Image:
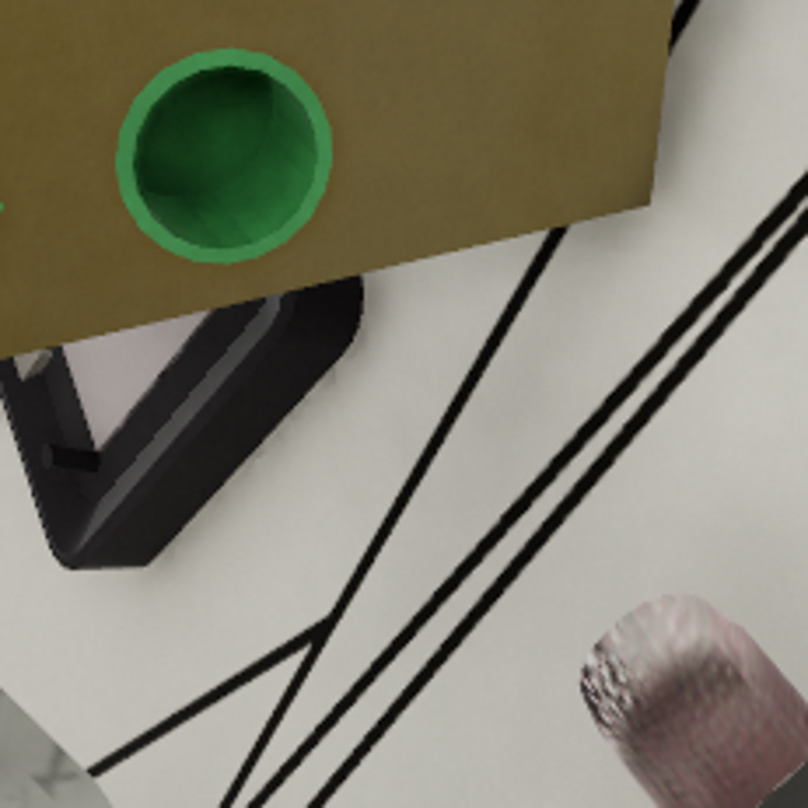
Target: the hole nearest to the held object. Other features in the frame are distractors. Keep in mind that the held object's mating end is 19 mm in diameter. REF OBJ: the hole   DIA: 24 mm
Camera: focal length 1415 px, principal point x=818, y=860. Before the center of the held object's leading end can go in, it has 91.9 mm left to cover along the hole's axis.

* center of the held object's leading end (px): x=632, y=634
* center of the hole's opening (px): x=229, y=162
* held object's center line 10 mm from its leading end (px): x=688, y=703
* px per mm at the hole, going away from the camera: 7.4
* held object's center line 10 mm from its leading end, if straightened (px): x=686, y=698
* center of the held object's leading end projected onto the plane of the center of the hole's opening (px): x=229, y=162
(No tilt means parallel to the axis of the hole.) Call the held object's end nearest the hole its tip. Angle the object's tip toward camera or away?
away
